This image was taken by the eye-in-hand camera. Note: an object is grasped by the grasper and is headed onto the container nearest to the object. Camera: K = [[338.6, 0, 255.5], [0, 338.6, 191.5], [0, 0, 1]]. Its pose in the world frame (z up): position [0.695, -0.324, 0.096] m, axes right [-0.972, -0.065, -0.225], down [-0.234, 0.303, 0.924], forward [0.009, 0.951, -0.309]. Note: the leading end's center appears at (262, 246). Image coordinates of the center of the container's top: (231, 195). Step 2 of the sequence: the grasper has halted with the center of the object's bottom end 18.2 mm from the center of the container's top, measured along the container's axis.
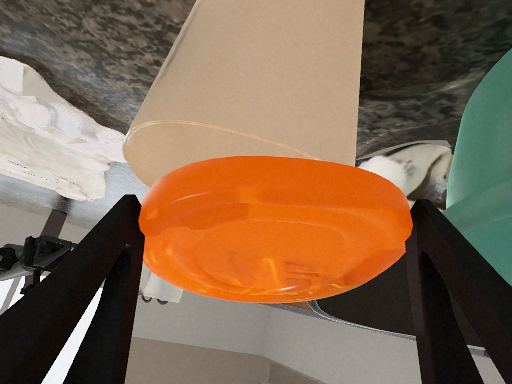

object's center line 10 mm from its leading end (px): (261, 269)
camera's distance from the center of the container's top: 14.9 cm
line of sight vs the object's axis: 68.9°
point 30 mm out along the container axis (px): (213, 262)
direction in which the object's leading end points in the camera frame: [0.04, -0.86, 0.50]
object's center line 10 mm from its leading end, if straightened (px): (257, 269)
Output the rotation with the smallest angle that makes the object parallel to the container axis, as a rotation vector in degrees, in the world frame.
[-12, 10, 0]
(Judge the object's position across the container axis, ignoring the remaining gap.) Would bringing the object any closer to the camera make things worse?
No
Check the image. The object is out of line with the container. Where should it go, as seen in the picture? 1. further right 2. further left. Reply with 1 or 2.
2
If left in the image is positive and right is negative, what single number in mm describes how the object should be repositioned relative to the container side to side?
+18 mm
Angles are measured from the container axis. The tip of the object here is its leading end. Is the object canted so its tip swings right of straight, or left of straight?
Left
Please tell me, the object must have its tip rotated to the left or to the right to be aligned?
To the right.
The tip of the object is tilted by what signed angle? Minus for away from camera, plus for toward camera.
-12.7°
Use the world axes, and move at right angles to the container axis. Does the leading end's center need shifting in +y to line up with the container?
no
